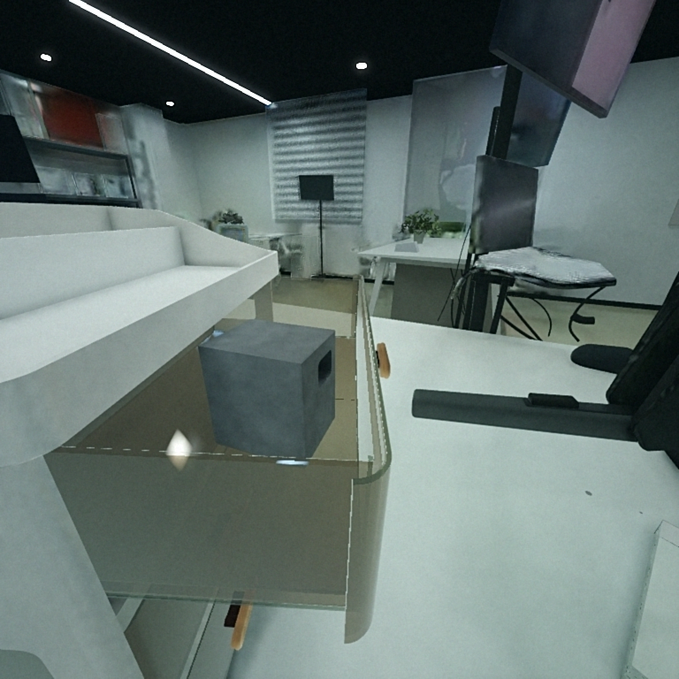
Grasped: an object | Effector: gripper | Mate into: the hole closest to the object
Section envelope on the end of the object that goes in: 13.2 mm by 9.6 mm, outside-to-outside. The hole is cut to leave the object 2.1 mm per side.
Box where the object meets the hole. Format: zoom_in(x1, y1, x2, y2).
zoom_in(270, 260, 590, 580)
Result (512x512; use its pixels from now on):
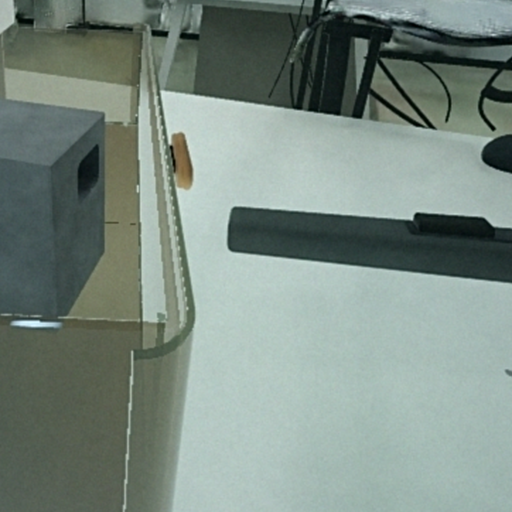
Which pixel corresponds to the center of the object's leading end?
(227, 228)
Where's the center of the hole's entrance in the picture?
(88, 173)
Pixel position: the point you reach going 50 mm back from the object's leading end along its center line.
(432, 247)
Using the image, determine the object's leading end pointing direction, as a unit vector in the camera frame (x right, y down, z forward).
[-0.96, -0.04, 0.28]
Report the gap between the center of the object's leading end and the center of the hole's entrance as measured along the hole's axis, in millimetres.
41.8 mm
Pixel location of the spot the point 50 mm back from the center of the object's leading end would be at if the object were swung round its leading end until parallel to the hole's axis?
(432, 267)
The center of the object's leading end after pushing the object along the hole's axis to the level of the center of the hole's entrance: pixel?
(88, 201)
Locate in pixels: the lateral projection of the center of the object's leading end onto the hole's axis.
(231, 198)
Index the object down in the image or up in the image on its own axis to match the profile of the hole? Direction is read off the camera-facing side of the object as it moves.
Down
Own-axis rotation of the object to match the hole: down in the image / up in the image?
Down
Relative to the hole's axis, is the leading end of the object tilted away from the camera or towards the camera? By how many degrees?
Towards, 0.4°
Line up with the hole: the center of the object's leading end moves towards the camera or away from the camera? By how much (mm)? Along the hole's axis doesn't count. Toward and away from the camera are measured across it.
Towards, 4.7 mm
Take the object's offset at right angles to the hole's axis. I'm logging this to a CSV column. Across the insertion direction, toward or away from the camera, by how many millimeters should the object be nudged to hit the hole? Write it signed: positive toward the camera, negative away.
4.7
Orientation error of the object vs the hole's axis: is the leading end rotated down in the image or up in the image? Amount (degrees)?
Down, 5.5°
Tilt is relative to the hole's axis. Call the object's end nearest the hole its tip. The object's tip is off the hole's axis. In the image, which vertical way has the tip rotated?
Down
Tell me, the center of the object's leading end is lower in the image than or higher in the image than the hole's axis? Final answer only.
Lower
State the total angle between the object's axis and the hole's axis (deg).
5.6°
